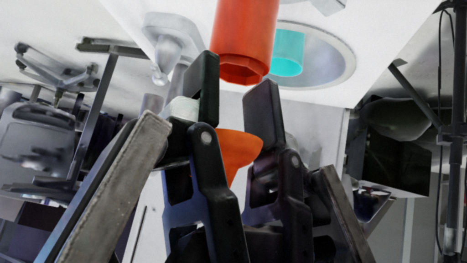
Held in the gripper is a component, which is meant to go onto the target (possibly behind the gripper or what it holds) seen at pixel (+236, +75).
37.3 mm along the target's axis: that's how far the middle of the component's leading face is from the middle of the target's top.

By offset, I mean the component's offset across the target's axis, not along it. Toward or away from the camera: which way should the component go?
Away from the camera

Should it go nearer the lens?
No

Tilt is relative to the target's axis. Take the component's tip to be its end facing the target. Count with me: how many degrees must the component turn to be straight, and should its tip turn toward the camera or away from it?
6 degrees, toward the camera.

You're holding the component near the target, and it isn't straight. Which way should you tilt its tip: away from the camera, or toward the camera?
toward

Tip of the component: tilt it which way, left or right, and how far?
5° to the right
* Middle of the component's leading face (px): (225, 139)
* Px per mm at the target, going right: 1.9
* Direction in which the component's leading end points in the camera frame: [0.11, -0.95, 0.31]
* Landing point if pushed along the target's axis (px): (241, 65)
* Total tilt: 8°
